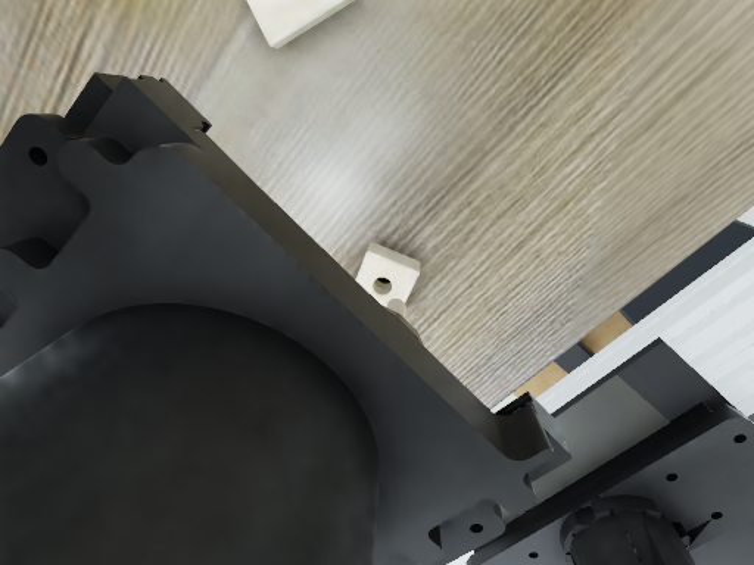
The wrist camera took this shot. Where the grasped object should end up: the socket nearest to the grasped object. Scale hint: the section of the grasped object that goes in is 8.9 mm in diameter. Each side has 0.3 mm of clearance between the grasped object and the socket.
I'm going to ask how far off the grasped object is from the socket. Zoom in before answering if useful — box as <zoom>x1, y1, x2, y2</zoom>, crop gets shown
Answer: <zoom>330, 240, 480, 390</zoom>
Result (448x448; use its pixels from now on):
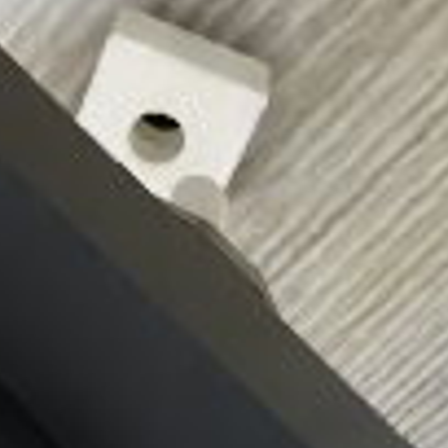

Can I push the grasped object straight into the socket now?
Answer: No. Move the grasped object 9 mm left and 2 mm farther from the camera. Then guide it straight in.

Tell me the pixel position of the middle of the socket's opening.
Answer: (156, 139)

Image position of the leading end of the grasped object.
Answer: (197, 199)

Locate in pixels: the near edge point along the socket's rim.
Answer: (162, 113)

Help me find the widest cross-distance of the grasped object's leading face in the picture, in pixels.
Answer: 57

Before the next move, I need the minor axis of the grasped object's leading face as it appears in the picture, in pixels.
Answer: 52

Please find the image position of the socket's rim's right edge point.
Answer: (184, 145)

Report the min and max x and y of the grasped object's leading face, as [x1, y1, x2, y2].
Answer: [169, 173, 226, 225]

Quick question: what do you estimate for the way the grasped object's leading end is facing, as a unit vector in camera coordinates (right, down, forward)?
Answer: [0.08, -0.36, 0.93]

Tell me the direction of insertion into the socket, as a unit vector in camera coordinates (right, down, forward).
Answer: [0.12, -0.39, 0.91]

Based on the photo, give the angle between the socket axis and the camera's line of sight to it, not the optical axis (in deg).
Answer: 24

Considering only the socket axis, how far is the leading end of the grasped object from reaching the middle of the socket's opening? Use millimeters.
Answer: 24 mm

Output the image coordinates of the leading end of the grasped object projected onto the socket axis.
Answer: (139, 199)

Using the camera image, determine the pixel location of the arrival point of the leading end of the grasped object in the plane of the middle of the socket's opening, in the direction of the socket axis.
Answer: (208, 138)
